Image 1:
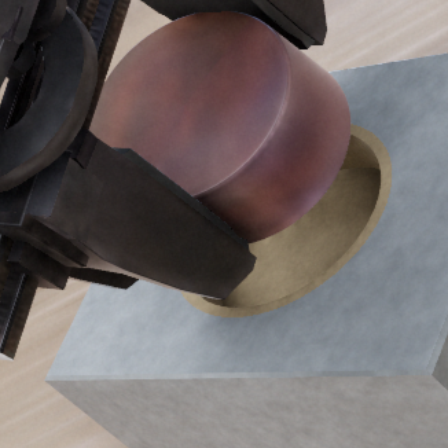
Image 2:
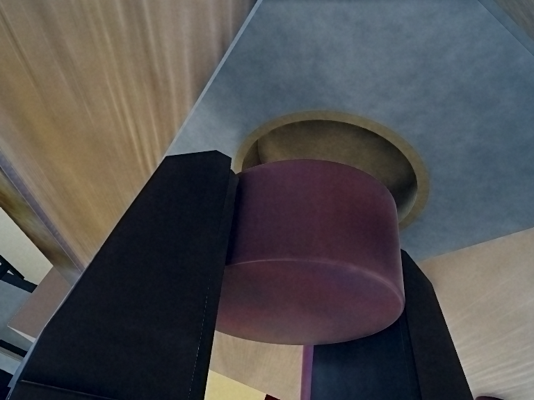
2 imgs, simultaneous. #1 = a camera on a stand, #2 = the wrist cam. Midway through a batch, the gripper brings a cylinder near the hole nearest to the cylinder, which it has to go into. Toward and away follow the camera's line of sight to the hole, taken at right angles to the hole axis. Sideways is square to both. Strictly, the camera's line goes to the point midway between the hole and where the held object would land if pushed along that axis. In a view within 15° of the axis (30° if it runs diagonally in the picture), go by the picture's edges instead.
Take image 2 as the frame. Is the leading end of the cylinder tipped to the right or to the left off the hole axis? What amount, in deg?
14 degrees left
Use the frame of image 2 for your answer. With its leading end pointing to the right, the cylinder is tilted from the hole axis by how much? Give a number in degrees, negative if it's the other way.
-14
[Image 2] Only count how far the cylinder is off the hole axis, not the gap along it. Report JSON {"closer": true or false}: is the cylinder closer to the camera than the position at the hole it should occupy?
{"closer": true}
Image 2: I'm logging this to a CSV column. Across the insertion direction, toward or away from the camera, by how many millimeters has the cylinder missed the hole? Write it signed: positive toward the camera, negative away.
3.6
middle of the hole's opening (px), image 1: (279, 217)
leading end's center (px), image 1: (249, 151)
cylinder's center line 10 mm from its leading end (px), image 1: (212, 125)
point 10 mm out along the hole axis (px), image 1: (242, 182)
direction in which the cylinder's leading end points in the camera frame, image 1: [0.59, 0.40, 0.70]
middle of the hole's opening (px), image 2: (320, 190)
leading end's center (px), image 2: (292, 224)
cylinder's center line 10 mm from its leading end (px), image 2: (288, 271)
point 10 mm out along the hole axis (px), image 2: (307, 226)
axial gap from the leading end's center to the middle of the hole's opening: 13.1 mm
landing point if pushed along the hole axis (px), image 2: (312, 175)
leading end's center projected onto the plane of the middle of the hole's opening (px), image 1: (297, 197)
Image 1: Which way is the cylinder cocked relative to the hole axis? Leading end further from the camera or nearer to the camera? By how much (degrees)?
12 degrees further
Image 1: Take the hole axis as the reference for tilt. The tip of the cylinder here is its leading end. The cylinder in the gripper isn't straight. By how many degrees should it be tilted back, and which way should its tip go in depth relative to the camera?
12°, tip toward the camera
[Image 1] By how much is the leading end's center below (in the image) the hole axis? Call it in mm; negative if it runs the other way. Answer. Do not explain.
-4.5
